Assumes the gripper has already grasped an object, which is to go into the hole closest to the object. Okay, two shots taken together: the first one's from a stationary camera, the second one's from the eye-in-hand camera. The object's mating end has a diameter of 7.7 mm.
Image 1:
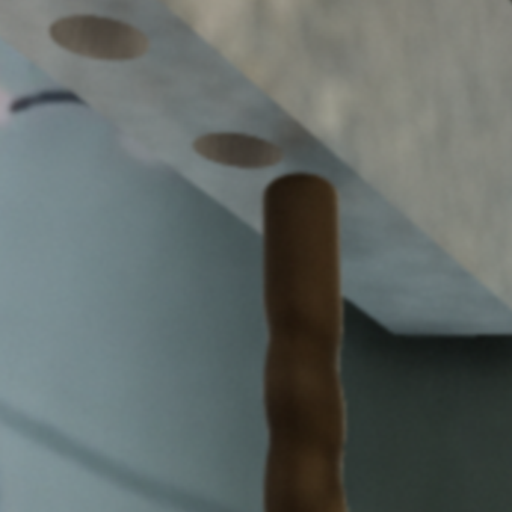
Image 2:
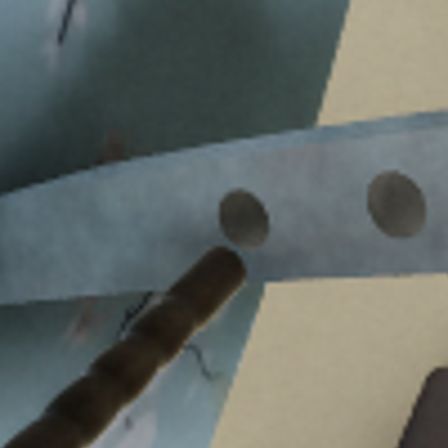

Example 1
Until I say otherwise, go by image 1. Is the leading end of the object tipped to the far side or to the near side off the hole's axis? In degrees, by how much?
12 deg to the far side
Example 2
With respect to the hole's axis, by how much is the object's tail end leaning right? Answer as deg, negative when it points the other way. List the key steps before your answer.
Leading end at [300, 188]
20 mm back along its center line: [302, 362]
If it were straight, that would be at [277, 375]
The difference has a component of 22.2 px right
At about 10.35 px/mm, that's 22.2 / 10.35 = 2.1 mm
Its tail end leans asin(2.1 / 20) = 6° that way, so its leading end points left
Final answer: 6
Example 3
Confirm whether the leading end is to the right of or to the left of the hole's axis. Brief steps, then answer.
Leading end at [300, 188], hole at [238, 150]
Gap along the axis ≈ 3.6 mm
Pushed straight in, it lands at [304, 156]
Its miss has a component of 66.1 px right
Scale that way ≈ 9.66 px/mm
Offset = 66.1 / 9.66 = 6.8 mm
Final answer: Right
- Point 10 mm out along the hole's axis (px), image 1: [225, 239]
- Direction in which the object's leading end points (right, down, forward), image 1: [0.09, -0.82, 0.56]
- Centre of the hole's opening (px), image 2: [243, 220]
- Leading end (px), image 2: [226, 266]
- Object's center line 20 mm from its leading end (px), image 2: [170, 323]
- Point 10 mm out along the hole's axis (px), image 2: [206, 233]
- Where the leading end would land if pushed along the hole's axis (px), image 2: [239, 261]
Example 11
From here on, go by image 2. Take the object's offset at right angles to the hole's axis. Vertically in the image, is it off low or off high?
Low
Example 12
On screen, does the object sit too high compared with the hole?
No
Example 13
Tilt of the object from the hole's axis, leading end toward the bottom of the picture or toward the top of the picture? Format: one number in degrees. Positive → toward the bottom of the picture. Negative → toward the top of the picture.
-13
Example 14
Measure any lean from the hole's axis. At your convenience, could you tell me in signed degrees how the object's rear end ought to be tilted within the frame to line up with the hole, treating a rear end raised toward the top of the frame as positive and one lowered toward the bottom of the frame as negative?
+13°
